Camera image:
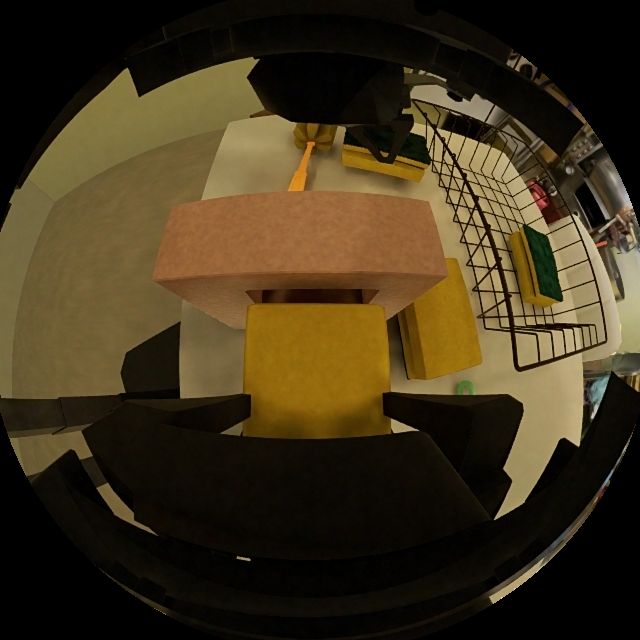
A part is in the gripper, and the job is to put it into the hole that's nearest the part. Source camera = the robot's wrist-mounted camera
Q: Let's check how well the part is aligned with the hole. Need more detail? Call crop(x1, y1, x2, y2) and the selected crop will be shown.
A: crop(140, 180, 420, 460)
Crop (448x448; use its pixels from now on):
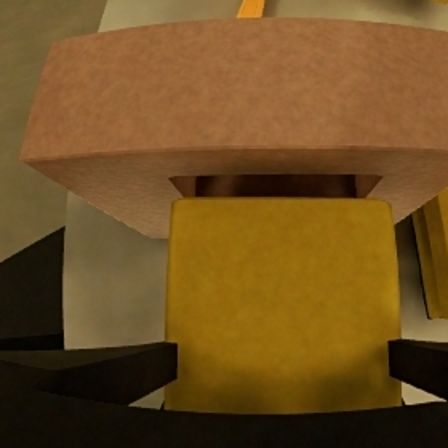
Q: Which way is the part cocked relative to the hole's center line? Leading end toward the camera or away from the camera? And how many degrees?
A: away, 4°
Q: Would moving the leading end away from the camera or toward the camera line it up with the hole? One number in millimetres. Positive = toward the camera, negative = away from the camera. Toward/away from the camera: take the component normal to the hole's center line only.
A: -2
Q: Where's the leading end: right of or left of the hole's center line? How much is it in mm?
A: right, 2 mm
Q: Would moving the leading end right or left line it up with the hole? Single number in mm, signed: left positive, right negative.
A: 2
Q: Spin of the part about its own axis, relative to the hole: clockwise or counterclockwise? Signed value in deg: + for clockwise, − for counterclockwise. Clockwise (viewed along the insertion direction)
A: 0
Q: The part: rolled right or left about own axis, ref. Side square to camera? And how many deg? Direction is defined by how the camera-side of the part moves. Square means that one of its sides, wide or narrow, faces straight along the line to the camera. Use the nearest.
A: right, 1°
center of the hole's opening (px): (275, 194)
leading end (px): (281, 215)
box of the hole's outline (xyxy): [166, 174, 385, 210]
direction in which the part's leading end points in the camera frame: [-0.01, -0.96, 0.29]
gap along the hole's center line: 8 mm
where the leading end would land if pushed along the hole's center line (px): (280, 193)
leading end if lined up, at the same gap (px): (275, 217)
